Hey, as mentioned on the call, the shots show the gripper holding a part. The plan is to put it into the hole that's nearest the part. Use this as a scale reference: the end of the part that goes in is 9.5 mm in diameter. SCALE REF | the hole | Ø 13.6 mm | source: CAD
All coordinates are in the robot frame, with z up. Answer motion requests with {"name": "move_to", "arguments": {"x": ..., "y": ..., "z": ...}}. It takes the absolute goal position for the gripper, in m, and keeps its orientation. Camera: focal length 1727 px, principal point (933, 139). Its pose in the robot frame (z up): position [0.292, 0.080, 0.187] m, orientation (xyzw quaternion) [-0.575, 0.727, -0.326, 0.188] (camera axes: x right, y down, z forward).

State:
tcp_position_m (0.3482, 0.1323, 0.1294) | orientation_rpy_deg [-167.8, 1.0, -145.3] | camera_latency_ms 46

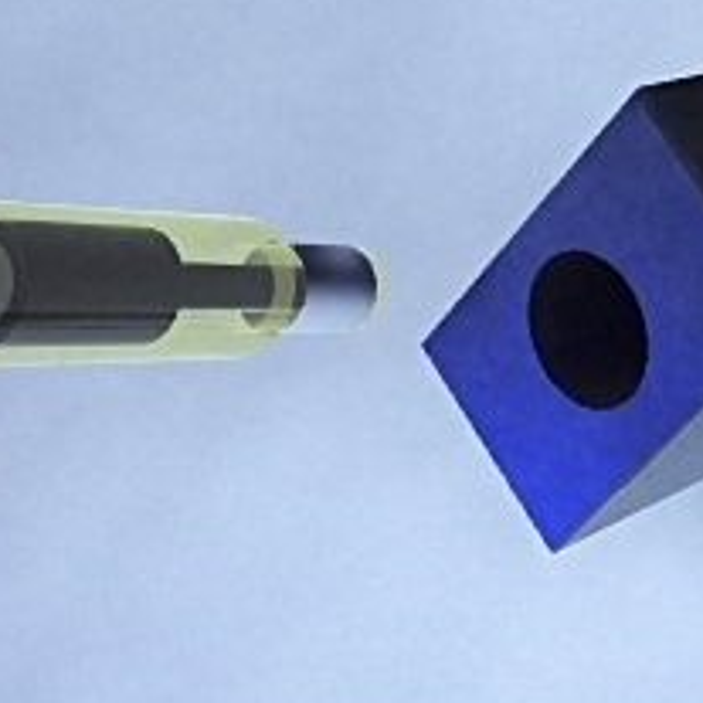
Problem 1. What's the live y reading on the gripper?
0.1323
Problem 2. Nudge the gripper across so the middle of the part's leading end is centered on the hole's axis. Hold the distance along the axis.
{"name": "move_to", "arguments": {"x": 0.3411, "y": 0.1301, "z": 0.1249}}
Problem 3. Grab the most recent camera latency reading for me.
46 ms
